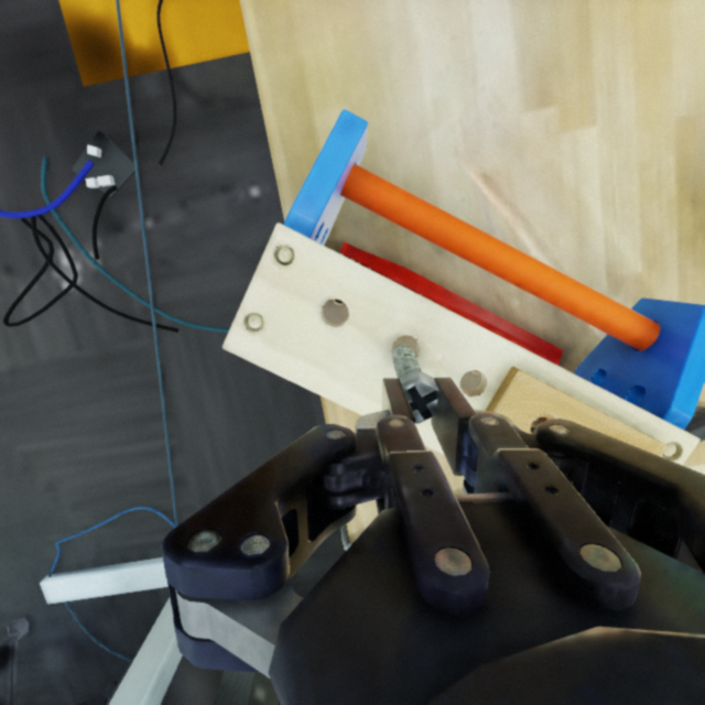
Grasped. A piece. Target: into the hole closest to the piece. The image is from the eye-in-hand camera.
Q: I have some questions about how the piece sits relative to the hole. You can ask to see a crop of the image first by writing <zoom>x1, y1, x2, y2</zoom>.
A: <zoom>350, 300, 470, 420</zoom>
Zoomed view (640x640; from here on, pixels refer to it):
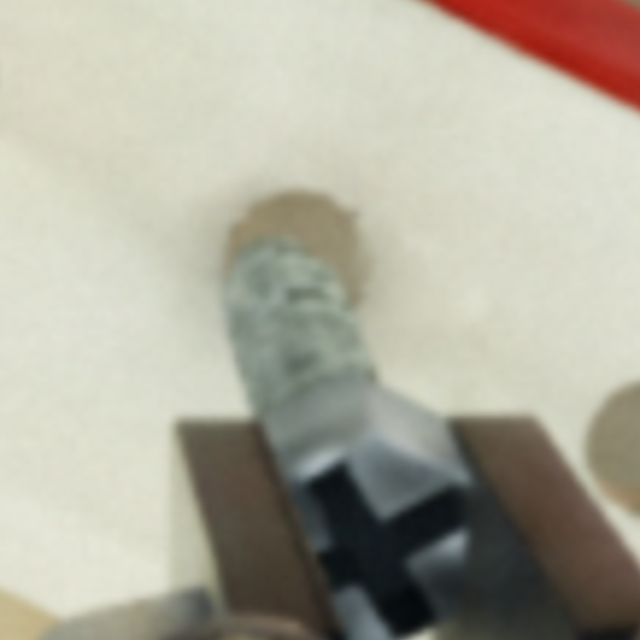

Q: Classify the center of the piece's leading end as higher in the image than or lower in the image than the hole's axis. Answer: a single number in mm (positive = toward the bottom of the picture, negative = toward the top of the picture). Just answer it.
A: -0.8

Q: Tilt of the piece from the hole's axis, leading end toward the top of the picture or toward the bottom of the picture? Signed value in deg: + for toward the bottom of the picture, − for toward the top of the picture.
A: -12

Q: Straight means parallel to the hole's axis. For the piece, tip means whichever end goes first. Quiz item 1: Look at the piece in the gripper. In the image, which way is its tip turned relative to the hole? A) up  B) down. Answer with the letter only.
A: A

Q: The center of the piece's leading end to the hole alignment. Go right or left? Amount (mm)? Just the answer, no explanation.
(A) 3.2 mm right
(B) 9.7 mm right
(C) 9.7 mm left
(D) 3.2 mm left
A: A

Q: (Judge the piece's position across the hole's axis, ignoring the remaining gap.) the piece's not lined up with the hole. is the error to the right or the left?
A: to the left

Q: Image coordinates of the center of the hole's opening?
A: x=297, y=263

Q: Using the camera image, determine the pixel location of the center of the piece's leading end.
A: x=270, y=267

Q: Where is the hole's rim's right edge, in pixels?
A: x=370, y=263

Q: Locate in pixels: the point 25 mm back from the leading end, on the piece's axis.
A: x=312, y=388

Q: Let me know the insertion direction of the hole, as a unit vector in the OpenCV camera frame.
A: [0.01, -0.21, 0.98]

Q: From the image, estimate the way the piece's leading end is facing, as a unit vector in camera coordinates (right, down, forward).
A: [-0.04, -0.41, 0.91]

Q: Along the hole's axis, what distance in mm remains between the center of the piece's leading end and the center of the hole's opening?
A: Hard to tell when looking along the axis: about 1 to 23 mm. A look from the side would help.

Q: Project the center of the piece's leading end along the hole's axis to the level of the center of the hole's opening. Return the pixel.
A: x=264, y=255

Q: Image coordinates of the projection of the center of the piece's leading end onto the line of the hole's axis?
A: x=304, y=276

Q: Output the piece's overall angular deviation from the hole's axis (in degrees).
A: 12
